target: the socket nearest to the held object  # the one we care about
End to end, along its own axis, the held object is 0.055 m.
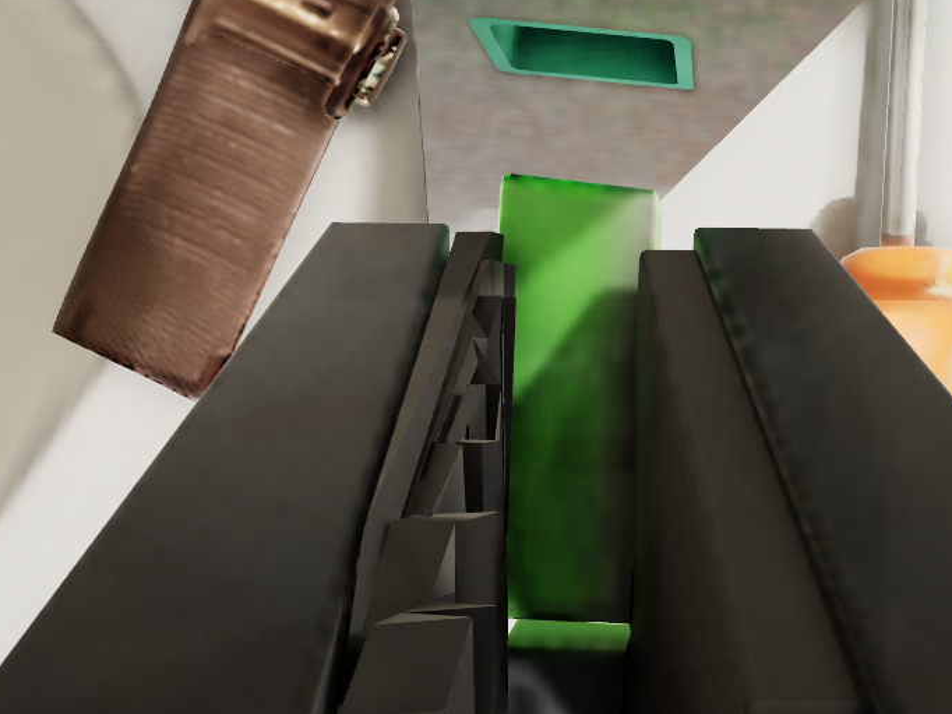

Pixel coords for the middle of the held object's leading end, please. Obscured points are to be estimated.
[585, 185]

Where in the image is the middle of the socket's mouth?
[589, 55]

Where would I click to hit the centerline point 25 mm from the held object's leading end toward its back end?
[566, 611]

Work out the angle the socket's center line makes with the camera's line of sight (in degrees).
75 degrees

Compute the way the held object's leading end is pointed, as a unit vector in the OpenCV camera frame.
[0.05, -1.00, 0.07]

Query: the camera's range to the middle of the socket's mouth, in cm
8.6 cm

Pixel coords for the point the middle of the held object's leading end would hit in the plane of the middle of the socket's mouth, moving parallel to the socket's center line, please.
[594, 57]

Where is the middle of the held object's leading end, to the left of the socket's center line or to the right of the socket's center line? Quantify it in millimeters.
0 mm

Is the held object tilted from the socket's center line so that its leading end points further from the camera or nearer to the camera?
Further

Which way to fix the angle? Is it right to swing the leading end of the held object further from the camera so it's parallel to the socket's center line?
No

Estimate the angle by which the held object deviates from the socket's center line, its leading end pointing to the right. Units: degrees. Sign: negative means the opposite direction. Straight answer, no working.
-2

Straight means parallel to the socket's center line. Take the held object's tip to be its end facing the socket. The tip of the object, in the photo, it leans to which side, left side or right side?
left
